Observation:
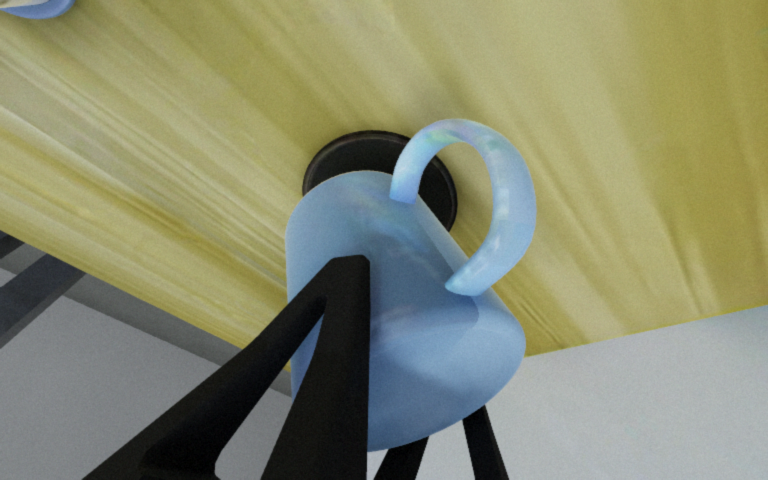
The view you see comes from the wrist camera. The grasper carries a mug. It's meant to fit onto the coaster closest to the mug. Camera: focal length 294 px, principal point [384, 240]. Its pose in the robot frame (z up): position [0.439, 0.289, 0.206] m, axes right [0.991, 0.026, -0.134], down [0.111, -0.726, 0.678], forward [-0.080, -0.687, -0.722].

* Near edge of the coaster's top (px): [398, 136]
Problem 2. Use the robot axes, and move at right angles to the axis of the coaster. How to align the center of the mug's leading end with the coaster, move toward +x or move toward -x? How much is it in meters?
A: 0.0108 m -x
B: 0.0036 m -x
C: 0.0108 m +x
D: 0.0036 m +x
D
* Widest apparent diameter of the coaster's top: 157 px
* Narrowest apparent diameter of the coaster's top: 126 px
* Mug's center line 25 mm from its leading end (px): [370, 265]
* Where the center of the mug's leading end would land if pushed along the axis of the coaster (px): [372, 191]
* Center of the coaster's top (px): [377, 209]
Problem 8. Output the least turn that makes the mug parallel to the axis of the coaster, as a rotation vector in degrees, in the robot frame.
[7, -24, 0]
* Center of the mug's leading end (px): [359, 237]
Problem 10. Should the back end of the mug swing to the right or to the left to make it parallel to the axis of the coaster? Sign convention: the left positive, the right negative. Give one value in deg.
+22
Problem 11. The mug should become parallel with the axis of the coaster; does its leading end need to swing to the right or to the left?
Right
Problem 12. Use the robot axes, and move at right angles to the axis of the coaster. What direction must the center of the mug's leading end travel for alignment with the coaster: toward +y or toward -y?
-y
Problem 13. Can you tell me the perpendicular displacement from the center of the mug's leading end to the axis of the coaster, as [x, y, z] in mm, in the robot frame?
[3.6, -14.1, 0.0]
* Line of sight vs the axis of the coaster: 38°
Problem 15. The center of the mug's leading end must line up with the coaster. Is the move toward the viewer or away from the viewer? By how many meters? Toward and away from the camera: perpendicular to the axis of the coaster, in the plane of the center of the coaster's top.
0.0131 m away
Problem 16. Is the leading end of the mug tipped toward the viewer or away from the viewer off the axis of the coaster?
Away
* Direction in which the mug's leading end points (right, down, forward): [-0.28, -0.58, 0.77]
